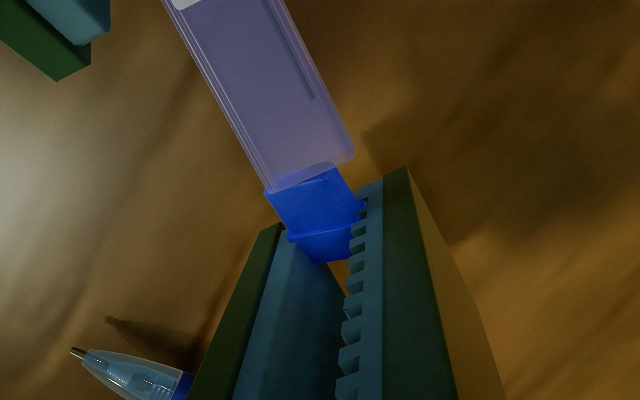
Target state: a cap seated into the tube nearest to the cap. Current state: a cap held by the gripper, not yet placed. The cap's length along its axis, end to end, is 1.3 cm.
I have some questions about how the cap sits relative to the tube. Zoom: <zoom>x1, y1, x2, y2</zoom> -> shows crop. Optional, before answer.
<zoom>170, 160, 380, 370</zoom>
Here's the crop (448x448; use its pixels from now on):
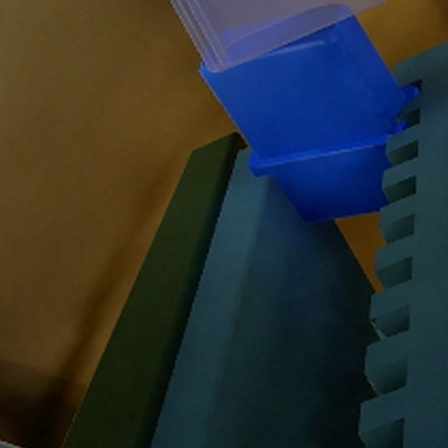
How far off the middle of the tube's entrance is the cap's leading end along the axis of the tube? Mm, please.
1 mm
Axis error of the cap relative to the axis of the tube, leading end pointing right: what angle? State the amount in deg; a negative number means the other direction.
-4
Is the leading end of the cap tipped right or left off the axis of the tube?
Left
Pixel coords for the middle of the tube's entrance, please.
[303, 22]
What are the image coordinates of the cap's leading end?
[270, 34]
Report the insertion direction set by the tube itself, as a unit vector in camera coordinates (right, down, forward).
[-0.44, -0.84, -0.33]
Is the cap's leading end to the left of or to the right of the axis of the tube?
Left
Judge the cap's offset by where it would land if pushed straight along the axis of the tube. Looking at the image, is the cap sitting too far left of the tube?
Yes
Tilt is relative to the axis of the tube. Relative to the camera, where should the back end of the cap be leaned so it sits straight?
Toward the camera
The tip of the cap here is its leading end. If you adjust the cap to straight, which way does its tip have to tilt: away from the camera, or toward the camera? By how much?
Away from the camera, 13 degrees
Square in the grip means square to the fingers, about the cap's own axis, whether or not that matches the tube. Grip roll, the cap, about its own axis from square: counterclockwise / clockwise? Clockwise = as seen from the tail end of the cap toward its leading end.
Counterclockwise
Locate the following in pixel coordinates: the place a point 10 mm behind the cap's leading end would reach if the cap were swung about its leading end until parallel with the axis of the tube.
[348, 181]
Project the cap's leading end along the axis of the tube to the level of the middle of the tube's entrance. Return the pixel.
[263, 21]
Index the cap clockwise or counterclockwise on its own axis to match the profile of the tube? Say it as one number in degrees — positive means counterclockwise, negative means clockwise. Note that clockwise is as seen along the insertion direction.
-19
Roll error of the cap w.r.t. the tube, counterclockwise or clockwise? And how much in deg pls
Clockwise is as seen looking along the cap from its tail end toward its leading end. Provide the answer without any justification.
19° counterclockwise
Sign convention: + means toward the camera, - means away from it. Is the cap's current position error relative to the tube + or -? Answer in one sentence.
The error is -.
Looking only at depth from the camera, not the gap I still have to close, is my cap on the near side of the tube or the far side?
It's on the far side.
